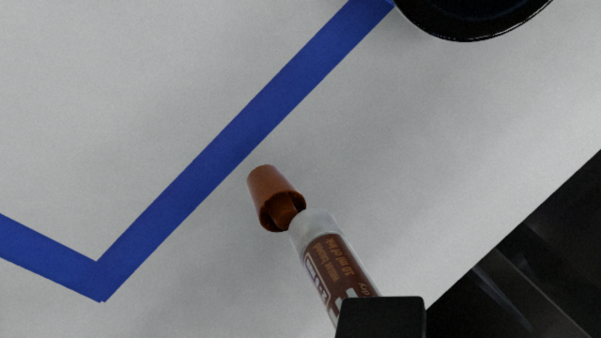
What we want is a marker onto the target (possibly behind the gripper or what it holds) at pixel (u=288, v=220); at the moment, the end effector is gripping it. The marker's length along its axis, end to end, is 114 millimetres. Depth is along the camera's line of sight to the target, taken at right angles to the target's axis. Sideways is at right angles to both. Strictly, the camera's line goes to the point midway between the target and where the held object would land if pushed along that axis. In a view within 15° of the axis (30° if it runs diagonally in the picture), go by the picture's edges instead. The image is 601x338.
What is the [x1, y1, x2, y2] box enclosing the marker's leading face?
[287, 206, 334, 248]

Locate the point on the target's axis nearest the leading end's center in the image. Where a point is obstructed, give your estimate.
(291, 225)

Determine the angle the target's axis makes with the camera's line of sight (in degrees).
42°

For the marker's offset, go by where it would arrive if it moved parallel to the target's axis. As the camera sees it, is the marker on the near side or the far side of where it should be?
the far side

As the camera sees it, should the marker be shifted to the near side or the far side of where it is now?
the near side

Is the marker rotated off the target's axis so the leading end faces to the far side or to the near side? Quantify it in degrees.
far side, 6°

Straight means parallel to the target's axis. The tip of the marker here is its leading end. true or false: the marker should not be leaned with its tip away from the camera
true

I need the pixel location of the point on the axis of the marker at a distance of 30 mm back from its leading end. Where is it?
(340, 278)

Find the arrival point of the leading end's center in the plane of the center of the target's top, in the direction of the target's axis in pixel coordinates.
(308, 222)

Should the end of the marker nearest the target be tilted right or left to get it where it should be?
left

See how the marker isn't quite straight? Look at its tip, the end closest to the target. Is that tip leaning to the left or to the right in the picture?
Right

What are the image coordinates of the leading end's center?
(311, 227)

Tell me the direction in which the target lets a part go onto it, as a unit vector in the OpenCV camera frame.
[-0.36, -0.50, 0.79]

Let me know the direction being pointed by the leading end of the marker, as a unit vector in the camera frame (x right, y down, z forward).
[-0.29, -0.45, 0.85]
